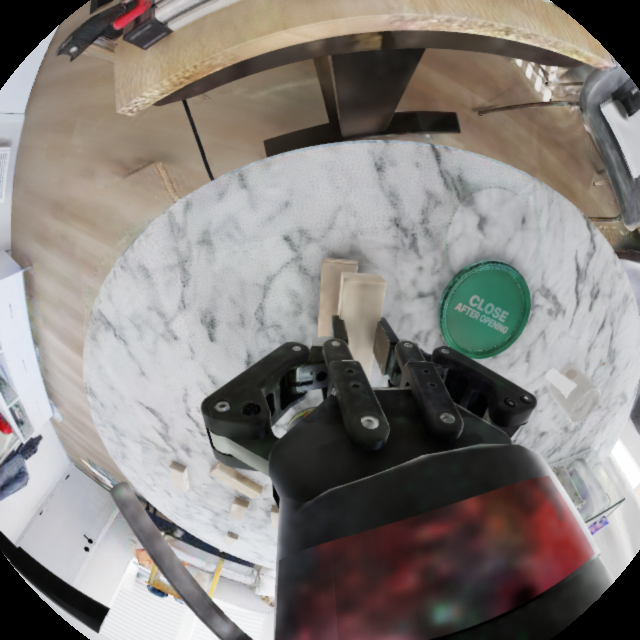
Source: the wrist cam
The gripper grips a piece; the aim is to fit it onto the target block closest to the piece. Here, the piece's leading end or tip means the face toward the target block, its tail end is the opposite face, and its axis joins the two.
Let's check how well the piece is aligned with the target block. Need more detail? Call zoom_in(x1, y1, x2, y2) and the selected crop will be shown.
zoom_in(280, 250, 450, 420)
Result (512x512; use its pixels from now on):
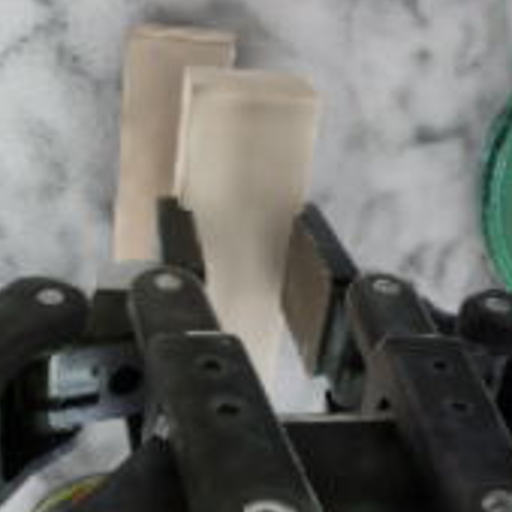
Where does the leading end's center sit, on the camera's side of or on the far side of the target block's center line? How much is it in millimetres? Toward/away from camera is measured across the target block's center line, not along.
1 mm to the far side
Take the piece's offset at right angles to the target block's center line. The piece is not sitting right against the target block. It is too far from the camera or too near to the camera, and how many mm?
Too far from the camera, by 1 mm.
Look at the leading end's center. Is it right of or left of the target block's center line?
right
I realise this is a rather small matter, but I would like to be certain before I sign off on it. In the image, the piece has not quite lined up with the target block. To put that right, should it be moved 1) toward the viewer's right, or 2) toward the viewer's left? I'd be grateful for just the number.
2
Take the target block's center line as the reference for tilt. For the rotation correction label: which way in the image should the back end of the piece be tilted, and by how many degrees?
Left, 7.5°
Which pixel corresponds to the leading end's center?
(225, 233)
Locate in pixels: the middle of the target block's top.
(167, 192)
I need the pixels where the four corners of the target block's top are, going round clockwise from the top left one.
(123, 32), (236, 42), (205, 330), (107, 320)
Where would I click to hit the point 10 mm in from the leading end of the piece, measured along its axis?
(231, 255)
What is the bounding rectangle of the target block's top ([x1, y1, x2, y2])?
[107, 32, 236, 330]
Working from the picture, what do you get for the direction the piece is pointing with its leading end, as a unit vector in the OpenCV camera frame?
[-0.02, -0.44, 0.90]
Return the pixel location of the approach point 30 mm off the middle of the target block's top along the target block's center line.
(159, 247)
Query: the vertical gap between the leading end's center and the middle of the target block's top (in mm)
19
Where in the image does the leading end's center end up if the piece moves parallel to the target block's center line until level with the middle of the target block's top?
(224, 200)
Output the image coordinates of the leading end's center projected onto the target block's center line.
(162, 224)
